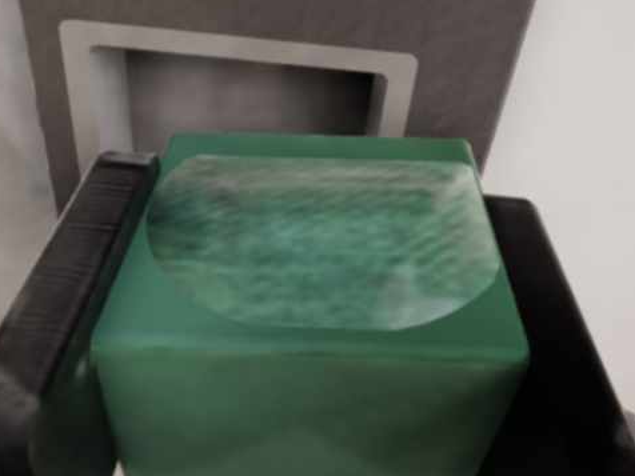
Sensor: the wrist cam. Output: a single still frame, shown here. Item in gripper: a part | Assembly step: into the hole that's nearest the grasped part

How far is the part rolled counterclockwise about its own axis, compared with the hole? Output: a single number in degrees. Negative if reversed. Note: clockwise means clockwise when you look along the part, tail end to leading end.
+5.0

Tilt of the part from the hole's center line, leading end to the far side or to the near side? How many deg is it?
Near side, 0.7°

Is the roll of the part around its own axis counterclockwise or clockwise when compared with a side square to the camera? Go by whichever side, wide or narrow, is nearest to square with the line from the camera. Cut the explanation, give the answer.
Counterclockwise

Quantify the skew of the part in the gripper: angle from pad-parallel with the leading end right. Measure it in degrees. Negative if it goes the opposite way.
+0.4

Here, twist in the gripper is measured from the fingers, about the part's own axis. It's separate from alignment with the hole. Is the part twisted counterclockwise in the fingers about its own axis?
Yes

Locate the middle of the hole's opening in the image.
(235, 170)

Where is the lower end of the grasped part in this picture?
(316, 231)

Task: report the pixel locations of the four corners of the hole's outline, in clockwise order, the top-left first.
(87, 43), (389, 74), (353, 271), (111, 248)

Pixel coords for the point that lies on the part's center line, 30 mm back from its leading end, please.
(306, 409)

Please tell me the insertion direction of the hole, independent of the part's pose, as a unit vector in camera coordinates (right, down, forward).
[0.04, -0.61, 0.79]

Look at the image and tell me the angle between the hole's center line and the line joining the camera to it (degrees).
32.1°

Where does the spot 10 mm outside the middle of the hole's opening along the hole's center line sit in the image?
(227, 206)

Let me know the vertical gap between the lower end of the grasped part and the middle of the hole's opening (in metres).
0.016 m

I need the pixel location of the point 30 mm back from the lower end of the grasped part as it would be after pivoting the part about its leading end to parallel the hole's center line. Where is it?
(310, 407)

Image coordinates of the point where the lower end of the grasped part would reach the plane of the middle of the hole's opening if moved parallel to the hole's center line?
(318, 173)
